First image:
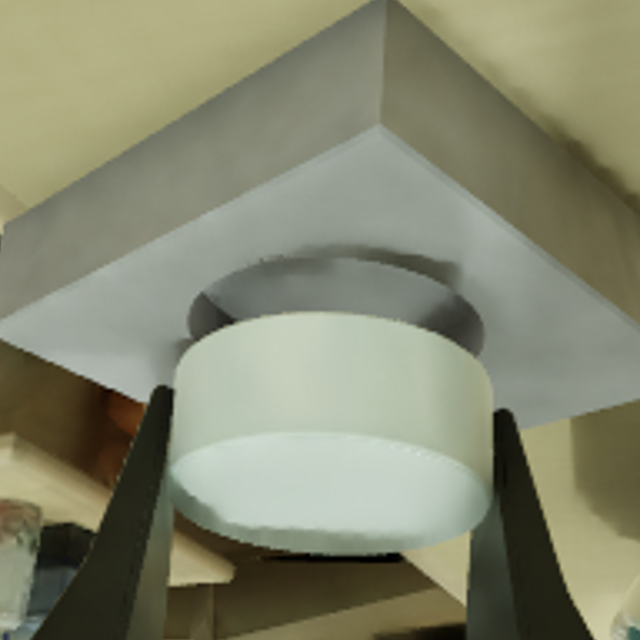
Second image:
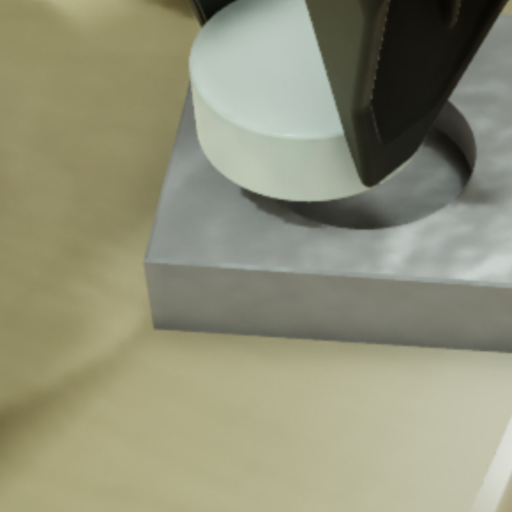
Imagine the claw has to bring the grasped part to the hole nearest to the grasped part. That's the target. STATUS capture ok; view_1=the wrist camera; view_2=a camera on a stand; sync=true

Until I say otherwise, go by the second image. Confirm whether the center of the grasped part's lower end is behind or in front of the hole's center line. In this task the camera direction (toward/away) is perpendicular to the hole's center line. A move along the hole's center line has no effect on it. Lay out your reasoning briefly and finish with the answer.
The second image: leading end at (312, 120), hole at (364, 147)
The first image: leading end at (332, 390), hole at (335, 336)
Let g be the gap along the axis, d the offset away from the second image's camera, and s the offset to the right in the second image
s ≈ -10.3 mm
In the second image it looks 5.1 mm out along the axis: 0.72 g + 0.7 d + 0.02 s = 5.1
In the first image it looks 0.1 mm across the axis (right is positive): 0.77 d - 0.64 s = 0.1
Solving: g = 15.6 mm, d = -8.4 mm
Answer: In front
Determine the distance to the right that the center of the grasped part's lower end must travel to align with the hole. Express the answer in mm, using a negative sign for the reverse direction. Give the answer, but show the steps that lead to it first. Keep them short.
Leading end at (312, 120), hole at (364, 147)
Gap along the axis ≈ 15.6 mm
Pushed straight in, it lands at (314, 176)
Its miss has a component of 50.6 px to the left
Scale that way ≈ 4.91 px/mm
Offset = 50.6 / 4.91 = 10.3 mm
Answer: 10.3
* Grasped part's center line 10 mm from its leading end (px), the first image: (329, 456)
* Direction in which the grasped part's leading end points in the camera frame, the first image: [0.06, -0.89, 0.45]
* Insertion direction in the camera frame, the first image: [0.07, -0.90, 0.43]
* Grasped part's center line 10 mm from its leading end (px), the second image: (310, 82)
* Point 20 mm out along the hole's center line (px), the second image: (364, 75)
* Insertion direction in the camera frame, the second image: [-0.11, 0.67, 0.74]
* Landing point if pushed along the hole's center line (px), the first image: (338, 294)
